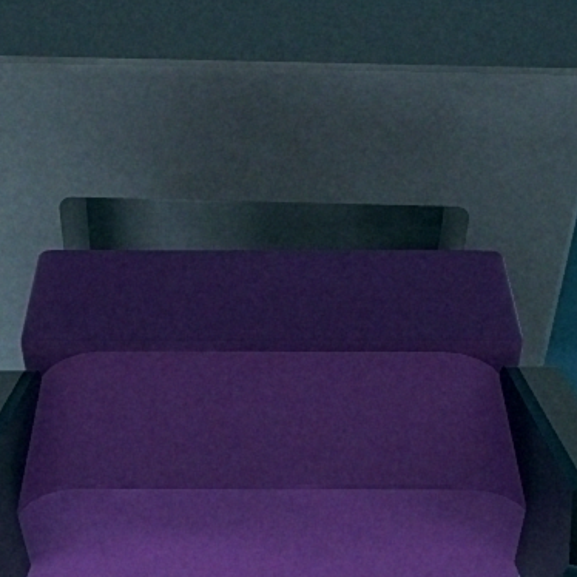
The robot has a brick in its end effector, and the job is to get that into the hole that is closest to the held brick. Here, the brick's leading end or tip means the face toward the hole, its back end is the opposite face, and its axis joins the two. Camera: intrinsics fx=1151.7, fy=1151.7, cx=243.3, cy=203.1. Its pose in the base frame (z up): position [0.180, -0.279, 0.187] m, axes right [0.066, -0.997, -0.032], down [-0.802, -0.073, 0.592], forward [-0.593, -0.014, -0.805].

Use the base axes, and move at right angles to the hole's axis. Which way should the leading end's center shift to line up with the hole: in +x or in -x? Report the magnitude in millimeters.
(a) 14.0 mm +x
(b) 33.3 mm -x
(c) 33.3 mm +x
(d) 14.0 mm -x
d

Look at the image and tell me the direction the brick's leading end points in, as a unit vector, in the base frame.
[0.07, 0.03, -1.00]

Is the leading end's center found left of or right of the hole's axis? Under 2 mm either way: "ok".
ok

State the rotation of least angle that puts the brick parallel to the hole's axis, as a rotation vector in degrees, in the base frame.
[-2, 4, 0]

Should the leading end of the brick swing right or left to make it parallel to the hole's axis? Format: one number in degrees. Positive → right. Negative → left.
1

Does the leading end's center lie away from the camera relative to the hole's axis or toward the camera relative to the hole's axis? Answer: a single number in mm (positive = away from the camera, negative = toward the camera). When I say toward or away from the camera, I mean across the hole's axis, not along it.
-13.9

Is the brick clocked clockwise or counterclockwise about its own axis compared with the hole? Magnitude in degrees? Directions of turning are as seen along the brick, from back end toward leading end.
counterclockwise, 1°

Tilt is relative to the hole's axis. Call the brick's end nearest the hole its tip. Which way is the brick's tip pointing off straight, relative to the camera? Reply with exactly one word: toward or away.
toward

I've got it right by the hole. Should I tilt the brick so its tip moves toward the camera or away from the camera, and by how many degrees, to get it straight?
Tip away from the camera, 4°

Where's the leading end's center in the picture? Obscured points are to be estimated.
(269, 328)

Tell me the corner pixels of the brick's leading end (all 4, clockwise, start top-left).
(35, 248), (505, 248), (476, 400), (60, 399)

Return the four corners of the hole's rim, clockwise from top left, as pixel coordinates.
(57, 196), (470, 206), (447, 361), (74, 351)

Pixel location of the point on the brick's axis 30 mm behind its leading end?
(271, 499)

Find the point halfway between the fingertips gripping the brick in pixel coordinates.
(270, 443)

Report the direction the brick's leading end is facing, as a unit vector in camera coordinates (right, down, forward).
[0.01, -0.65, 0.76]

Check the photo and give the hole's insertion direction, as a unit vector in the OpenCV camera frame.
[0.03, -0.59, 0.80]

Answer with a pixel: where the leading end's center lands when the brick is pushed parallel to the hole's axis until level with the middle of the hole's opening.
(271, 219)
